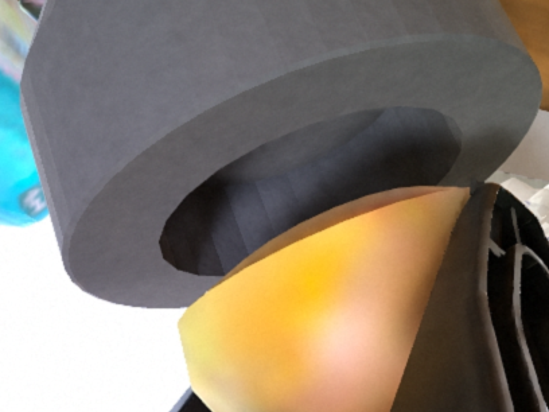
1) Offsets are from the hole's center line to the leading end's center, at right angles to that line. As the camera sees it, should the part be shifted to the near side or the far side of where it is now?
the far side
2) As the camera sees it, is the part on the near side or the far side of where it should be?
the near side
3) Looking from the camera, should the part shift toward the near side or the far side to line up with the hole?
Far side
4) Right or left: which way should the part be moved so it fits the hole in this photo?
right
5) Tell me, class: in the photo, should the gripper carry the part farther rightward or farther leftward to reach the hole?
It should carry it farther rightward.
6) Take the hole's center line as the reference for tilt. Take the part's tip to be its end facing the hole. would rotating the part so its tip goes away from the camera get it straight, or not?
yes
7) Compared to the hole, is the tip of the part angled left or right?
Left.
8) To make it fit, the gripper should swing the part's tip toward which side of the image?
Right
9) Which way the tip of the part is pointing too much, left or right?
It points too much to the left.
